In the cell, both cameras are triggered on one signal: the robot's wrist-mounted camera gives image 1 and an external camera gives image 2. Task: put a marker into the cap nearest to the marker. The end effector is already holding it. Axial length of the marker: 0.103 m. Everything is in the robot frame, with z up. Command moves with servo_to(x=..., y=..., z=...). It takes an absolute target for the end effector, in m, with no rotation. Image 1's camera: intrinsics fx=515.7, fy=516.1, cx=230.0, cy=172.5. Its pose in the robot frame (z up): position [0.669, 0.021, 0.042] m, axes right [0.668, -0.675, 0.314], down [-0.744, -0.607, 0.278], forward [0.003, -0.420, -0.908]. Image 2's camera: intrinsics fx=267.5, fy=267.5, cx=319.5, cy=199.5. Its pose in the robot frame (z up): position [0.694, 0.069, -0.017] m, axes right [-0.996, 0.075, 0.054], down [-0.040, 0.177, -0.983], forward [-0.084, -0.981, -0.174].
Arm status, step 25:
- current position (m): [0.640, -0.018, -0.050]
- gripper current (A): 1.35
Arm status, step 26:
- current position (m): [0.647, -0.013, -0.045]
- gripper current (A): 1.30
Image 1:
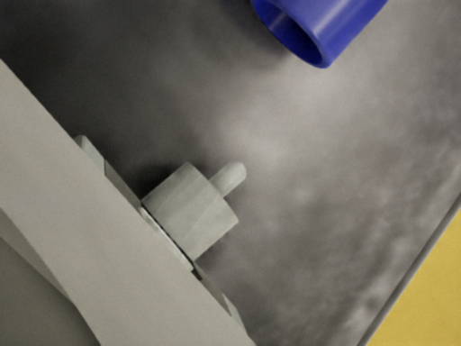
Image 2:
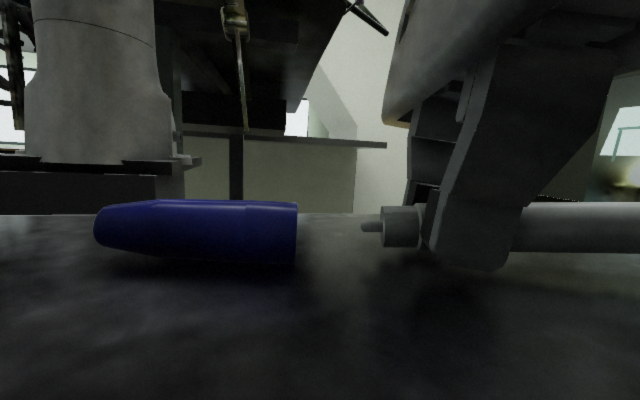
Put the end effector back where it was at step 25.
servo_to(x=0.640, y=-0.018, z=-0.050)
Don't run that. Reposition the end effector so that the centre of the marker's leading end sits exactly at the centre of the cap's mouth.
servo_to(x=0.669, y=-0.003, z=-0.045)
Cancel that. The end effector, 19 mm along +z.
servo_to(x=0.647, y=-0.013, z=-0.026)
